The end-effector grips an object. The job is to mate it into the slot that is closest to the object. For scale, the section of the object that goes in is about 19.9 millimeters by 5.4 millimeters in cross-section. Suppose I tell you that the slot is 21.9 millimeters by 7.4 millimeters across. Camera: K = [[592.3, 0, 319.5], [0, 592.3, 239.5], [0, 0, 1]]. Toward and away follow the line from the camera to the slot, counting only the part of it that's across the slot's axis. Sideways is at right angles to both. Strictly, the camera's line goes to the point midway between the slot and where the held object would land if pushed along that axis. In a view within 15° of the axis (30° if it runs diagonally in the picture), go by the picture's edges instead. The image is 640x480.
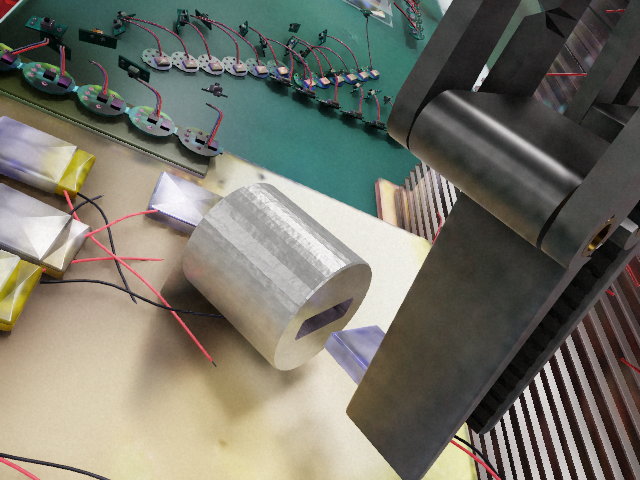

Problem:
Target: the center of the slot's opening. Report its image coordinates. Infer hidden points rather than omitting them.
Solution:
[325, 318]
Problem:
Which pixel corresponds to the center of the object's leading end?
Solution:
[349, 334]
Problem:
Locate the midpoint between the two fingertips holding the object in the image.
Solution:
[426, 412]
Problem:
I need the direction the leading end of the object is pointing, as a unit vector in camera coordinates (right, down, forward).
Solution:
[-0.61, -0.60, 0.51]
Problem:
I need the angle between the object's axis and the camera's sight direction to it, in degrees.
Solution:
68
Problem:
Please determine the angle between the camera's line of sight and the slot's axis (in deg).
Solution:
70
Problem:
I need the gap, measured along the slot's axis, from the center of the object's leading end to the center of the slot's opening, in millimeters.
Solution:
8
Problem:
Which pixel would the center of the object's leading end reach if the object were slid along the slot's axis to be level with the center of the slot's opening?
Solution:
[327, 313]
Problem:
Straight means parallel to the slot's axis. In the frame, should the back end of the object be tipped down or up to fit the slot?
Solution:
up
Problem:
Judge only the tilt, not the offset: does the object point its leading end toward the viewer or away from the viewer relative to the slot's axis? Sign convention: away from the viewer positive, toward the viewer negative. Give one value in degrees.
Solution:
6
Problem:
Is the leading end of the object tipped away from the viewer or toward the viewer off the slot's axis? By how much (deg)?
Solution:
6° away
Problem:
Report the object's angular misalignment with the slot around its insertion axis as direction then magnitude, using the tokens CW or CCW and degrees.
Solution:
CW 11
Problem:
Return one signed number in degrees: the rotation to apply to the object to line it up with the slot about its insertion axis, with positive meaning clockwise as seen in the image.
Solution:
-11
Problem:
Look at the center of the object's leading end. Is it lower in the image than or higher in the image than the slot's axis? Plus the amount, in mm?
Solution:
1 mm higher
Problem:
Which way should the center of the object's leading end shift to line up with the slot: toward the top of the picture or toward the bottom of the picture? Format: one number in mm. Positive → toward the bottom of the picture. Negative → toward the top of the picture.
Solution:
1
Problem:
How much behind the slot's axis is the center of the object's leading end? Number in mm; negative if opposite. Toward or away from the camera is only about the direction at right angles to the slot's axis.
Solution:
-1
